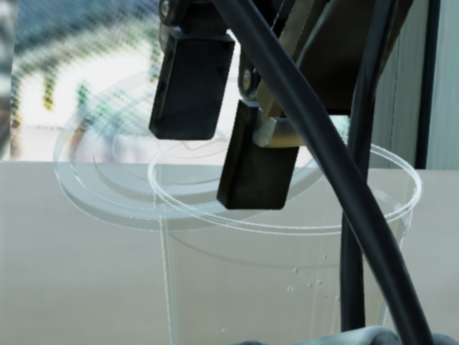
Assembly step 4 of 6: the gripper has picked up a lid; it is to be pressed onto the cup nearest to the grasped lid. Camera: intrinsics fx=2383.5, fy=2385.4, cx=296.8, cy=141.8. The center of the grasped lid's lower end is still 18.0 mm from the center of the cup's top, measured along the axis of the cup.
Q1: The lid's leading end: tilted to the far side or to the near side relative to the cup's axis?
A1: far side
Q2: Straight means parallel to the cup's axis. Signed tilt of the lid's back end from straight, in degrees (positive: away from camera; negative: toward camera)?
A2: -12.5°
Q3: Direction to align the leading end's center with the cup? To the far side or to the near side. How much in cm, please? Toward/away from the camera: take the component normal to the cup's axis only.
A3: 2.27 cm to the far side
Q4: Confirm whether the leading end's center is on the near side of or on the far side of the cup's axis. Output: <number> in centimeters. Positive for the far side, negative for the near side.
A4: -2.27
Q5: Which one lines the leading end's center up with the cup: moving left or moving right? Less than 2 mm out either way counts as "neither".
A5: right
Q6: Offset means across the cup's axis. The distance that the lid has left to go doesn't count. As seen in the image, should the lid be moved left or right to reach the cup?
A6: Right
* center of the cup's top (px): (285, 175)
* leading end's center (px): (201, 145)
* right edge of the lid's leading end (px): (347, 128)
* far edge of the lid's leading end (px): (202, 69)
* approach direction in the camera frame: [-0.06, 0.93, 0.35]
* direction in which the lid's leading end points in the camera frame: [0.14, 0.83, 0.54]
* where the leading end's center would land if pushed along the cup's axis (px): (199, 194)
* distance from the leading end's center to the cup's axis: 3.67 cm
